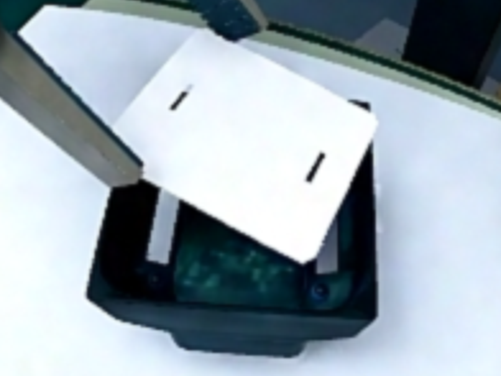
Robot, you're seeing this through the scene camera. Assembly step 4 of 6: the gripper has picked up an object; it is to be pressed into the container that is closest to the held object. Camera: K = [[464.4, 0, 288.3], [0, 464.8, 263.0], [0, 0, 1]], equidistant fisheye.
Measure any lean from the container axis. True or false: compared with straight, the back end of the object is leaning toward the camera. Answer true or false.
true
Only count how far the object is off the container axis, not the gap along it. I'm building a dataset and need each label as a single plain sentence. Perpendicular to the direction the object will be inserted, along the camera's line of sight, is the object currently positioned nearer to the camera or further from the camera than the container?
It is positioned further from the camera.
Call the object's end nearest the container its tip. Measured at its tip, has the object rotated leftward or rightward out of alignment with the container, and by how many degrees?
Leftward, 11.1°
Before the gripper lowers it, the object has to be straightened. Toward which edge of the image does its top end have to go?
Left
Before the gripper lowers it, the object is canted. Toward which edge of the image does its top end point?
Right
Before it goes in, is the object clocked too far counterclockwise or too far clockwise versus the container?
clockwise
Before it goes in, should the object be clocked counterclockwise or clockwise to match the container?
counterclockwise
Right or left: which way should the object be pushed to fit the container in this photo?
It should be pushed to the left.
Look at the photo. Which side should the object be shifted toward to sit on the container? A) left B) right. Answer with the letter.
A
